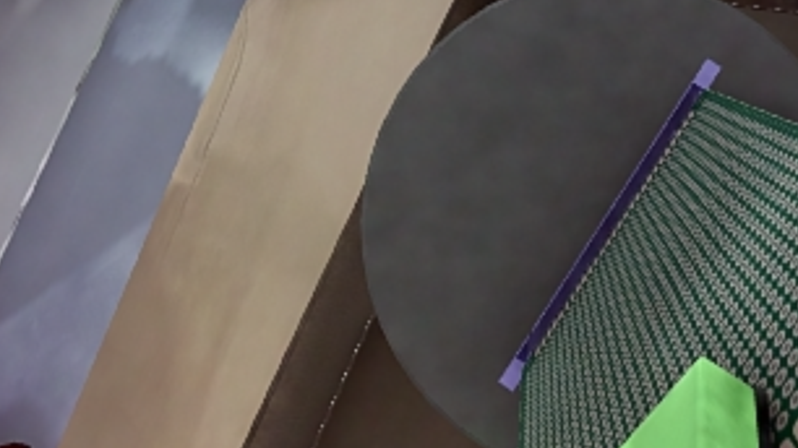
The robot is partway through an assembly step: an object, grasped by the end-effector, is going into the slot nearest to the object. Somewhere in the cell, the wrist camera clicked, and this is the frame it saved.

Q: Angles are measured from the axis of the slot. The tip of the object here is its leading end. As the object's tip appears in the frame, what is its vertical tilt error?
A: Tip tilted up
